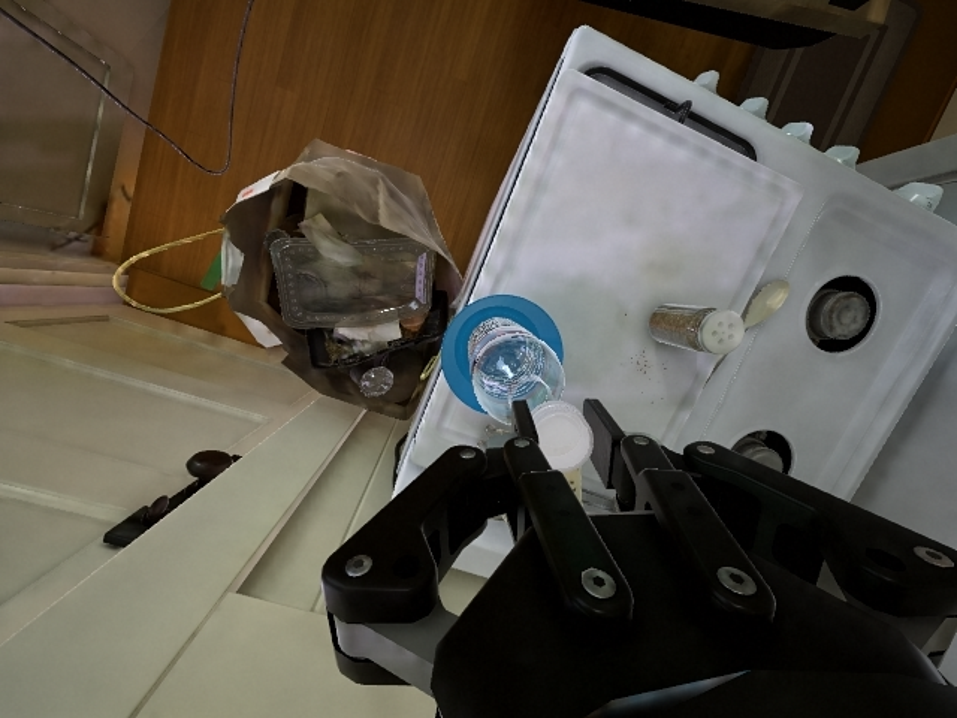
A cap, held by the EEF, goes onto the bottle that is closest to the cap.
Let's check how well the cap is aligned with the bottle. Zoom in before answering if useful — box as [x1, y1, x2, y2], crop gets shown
[460, 340, 610, 490]
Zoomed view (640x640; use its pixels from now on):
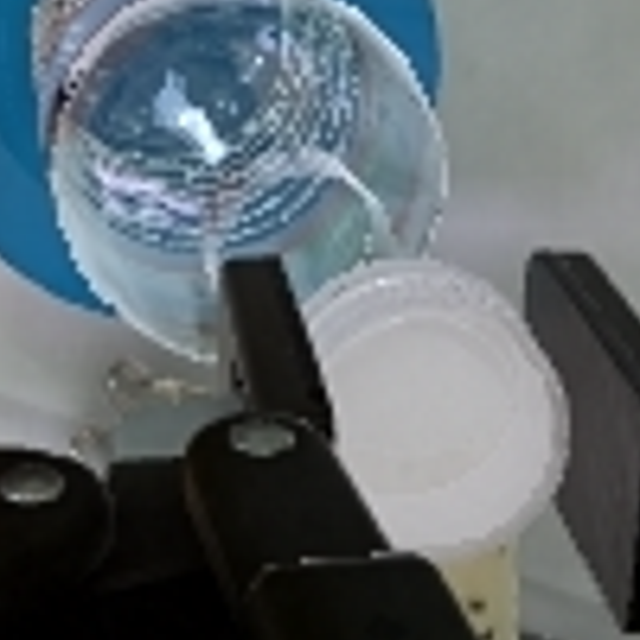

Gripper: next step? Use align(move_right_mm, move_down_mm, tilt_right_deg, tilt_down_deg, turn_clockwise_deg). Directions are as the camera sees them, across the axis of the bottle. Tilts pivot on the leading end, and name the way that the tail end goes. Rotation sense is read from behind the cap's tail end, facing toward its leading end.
align(-1.3, -0.7, 4, 2, 0)

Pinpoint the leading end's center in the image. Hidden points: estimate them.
[403, 387]

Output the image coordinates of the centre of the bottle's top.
[308, 263]

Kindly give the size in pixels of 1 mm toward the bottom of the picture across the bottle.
7.3

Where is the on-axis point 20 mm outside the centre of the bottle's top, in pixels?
[343, 313]

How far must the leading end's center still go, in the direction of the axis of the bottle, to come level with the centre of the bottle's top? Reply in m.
0.042 m

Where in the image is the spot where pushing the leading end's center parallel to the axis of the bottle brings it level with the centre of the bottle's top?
[318, 268]

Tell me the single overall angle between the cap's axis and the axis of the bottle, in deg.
4.9°
